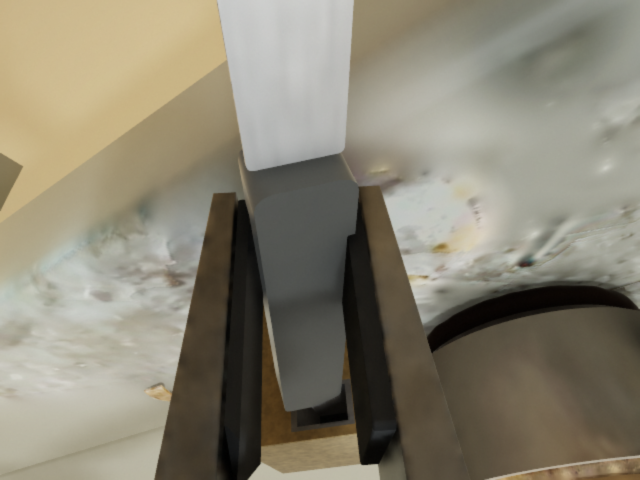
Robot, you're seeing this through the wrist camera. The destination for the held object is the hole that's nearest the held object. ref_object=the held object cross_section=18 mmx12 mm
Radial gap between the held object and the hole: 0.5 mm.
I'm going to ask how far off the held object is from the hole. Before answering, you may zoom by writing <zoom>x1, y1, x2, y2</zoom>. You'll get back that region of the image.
<zoom>170, 230, 420, 480</zoom>
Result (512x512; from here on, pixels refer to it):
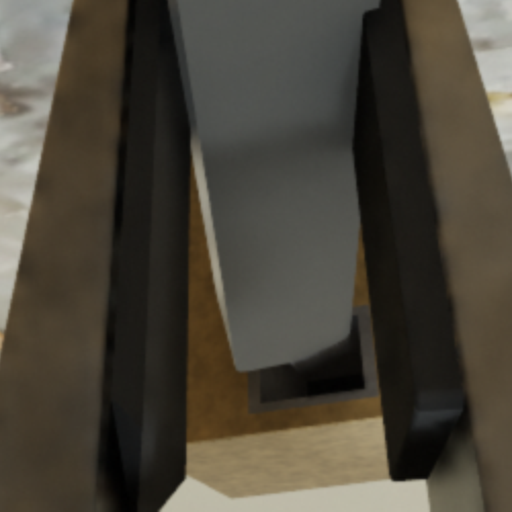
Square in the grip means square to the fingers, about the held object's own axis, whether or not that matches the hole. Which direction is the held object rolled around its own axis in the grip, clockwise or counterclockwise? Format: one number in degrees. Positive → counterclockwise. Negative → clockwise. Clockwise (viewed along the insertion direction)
+13.6
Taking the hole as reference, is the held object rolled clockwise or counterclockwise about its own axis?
counterclockwise
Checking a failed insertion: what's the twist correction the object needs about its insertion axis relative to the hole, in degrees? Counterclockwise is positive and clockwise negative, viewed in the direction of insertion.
-13.9°
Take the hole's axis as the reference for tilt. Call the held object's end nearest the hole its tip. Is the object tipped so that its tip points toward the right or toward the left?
Its tip points toward the left.
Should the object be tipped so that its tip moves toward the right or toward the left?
Its tip should move toward the right.
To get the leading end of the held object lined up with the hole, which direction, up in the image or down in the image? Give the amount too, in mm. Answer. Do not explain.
1.5 mm up
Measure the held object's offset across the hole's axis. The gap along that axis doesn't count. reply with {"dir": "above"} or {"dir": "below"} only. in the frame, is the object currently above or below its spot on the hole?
{"dir": "below"}
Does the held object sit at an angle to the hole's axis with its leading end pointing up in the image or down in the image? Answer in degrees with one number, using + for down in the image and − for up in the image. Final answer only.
+1.0
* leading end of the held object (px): (283, 324)
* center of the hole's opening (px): (309, 358)
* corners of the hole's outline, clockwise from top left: (258, 330), (357, 314), (364, 388), (260, 403)
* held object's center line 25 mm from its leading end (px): (279, 260)
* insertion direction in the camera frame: [0.26, 0.58, 0.77]
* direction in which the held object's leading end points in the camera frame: [0.00, 0.62, 0.79]
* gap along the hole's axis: 23.3 mm
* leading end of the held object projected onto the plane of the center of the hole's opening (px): (318, 366)
